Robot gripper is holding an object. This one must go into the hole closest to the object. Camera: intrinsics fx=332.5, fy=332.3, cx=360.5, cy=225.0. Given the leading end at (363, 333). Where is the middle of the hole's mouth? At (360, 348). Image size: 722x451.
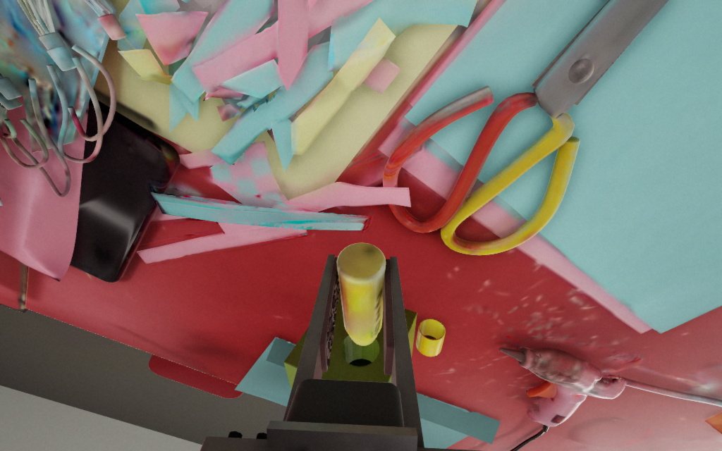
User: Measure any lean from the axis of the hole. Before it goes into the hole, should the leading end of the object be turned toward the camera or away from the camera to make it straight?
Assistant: toward
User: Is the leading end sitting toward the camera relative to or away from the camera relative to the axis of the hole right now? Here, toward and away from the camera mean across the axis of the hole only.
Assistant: Toward
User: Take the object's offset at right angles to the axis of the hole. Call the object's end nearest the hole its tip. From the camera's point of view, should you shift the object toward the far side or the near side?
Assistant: The far side
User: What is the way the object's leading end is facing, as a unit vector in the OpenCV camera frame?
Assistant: [0.02, 0.67, 0.74]
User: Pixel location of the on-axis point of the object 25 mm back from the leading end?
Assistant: (362, 315)
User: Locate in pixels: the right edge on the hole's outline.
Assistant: (379, 347)
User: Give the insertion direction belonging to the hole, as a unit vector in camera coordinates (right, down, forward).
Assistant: [0.02, 0.81, 0.59]
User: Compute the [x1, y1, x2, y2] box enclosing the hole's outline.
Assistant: [340, 331, 379, 366]
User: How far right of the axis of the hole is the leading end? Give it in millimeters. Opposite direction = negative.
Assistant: +2.7
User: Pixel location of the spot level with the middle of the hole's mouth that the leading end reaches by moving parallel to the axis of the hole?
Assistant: (364, 353)
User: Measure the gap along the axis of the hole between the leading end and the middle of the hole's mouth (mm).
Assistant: 23.7 mm
